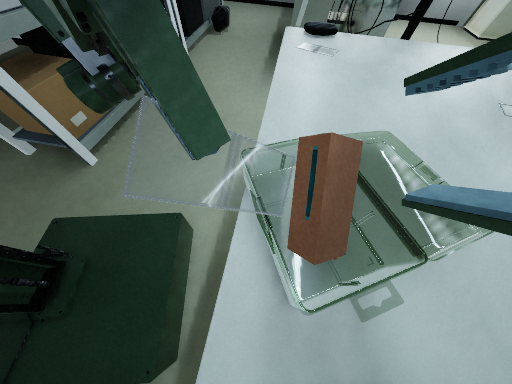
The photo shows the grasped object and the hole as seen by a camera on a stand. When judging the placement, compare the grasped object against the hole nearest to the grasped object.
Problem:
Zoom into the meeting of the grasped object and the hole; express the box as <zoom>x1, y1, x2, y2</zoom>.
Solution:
<zoom>80, 60, 360, 340</zoom>
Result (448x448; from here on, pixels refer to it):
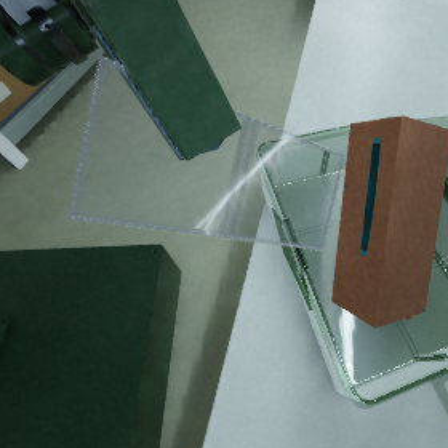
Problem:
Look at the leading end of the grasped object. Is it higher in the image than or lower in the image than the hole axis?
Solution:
Lower
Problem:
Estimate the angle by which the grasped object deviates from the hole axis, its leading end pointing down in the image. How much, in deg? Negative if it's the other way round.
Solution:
10
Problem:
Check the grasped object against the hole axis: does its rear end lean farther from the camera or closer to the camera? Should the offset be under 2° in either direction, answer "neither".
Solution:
neither
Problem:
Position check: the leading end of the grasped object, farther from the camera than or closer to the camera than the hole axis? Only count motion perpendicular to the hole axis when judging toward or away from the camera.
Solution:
Farther
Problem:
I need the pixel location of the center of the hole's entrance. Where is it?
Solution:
(370, 198)
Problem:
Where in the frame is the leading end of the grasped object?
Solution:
(333, 203)
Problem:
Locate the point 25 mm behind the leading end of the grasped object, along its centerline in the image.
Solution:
(295, 193)
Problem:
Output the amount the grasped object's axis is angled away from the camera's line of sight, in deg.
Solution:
46
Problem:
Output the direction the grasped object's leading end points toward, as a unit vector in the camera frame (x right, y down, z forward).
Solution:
[0.81, 0.17, 0.56]
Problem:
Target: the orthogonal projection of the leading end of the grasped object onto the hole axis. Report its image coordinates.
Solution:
(354, 198)
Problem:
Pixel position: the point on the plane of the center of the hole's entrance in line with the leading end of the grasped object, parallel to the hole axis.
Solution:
(349, 203)
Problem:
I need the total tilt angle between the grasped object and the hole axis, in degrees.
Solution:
10
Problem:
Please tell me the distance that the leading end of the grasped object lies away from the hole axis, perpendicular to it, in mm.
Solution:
14
